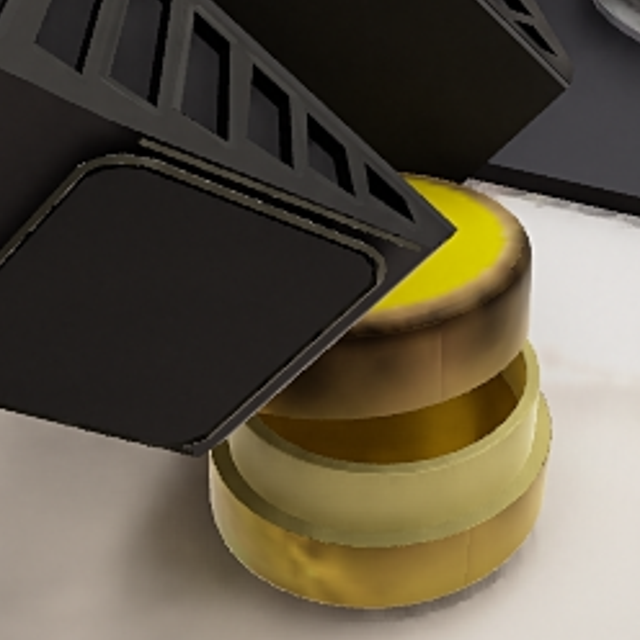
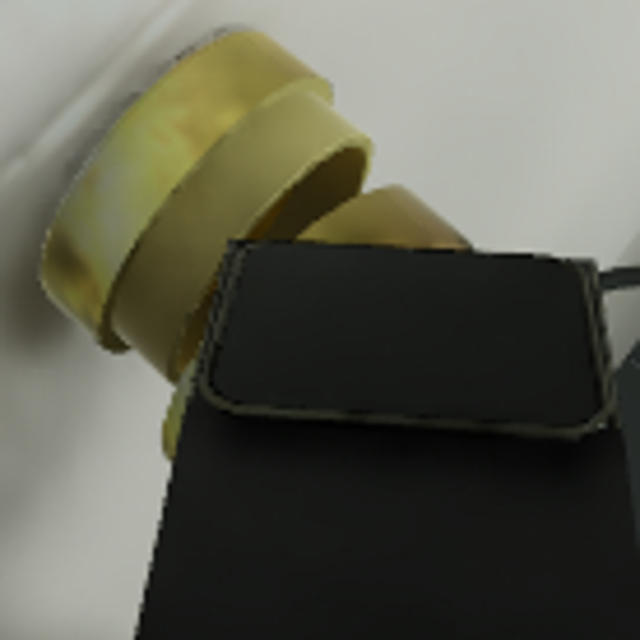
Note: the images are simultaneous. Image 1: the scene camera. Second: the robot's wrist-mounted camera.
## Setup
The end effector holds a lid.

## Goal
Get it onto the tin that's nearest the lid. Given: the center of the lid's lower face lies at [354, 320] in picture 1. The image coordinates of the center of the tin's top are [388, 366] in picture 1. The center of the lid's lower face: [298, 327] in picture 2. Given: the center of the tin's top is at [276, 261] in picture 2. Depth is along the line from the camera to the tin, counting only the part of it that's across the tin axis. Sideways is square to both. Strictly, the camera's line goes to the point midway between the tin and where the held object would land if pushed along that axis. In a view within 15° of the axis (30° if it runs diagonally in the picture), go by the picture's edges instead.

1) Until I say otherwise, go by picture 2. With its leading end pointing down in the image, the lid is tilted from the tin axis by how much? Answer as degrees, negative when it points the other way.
-3

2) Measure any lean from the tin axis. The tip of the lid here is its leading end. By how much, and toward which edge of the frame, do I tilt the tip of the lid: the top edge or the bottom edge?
3° toward the bottom edge

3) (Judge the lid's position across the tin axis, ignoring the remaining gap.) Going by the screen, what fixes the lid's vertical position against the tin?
Bring it higher

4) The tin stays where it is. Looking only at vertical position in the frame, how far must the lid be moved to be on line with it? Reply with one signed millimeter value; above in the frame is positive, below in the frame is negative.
+3.0 mm

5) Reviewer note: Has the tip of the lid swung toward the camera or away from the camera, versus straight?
The tip has swung 7° away from the camera.

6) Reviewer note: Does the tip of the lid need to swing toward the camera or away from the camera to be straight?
The tip needs to swing 7° toward the camera.
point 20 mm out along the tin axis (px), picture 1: [397, 174]
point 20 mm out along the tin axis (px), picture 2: [460, 418]
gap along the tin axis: 5.0 mm
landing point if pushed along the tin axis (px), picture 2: [254, 288]
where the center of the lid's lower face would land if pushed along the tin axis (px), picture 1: [353, 366]
